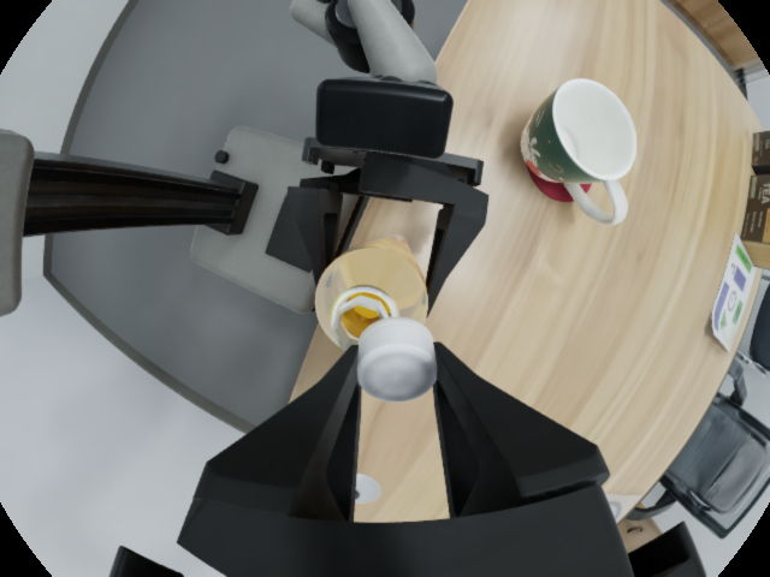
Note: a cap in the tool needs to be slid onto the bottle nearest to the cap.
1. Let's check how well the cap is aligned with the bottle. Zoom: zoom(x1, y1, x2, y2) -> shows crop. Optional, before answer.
zoom(290, 250, 510, 470)
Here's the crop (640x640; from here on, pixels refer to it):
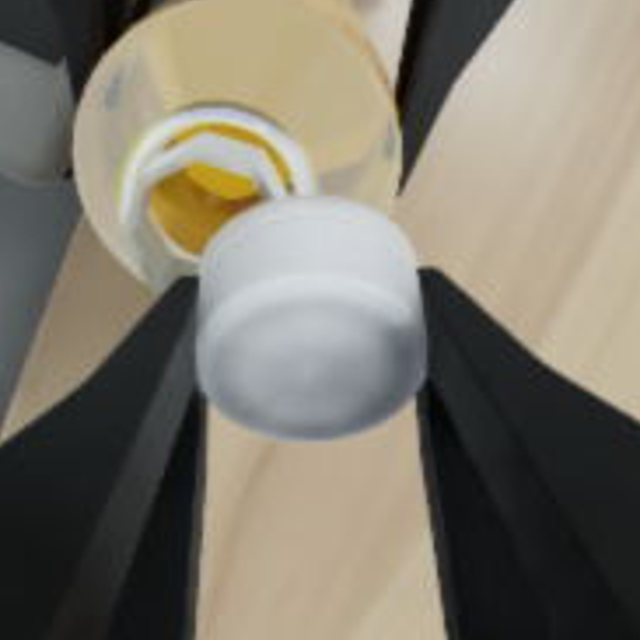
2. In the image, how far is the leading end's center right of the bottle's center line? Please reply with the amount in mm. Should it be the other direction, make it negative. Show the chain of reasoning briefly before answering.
Leading end at [308, 287], bottle at [204, 233]
Gap along the axis ≈ 7.2 mm
Pushed straight on, it lands at [309, 268]
Its miss has a component of 110.1 px right
Scale that way ≈ 7.12 px/mm
Offset = 110.1 / 7.12 = 15.5 mm
Answer: +15.5
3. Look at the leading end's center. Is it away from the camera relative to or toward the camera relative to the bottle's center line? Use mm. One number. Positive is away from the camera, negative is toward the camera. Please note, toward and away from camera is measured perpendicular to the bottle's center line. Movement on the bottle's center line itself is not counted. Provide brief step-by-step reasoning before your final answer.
Leading end at [308, 287], bottle at [204, 233]
Gap along the axis ≈ 7.2 mm
Pushed straight on, it lands at [309, 268]
Its miss has a component of 13.1 px away from the camera
Scale that way ≈ 6.64 px/mm
Offset = 13.1 / 6.64 = 2.0 mm
Answer: +2.0
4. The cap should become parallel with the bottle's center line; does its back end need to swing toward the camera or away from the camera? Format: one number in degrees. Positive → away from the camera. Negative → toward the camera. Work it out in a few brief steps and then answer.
Leading end at [308, 287]
10 mm back along its center line: [310, 338]
If it were straight, that would be at [307, 318]
The difference has a component of 20.8 px away from the camera
At about 7.3 px/mm, that's 20.8 / 7.3 = 2.8 mm
Its back end leans asin(2.8 / 10) = 16° that way, so its leading end points toward the camera
Answer: -16
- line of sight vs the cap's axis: 40°
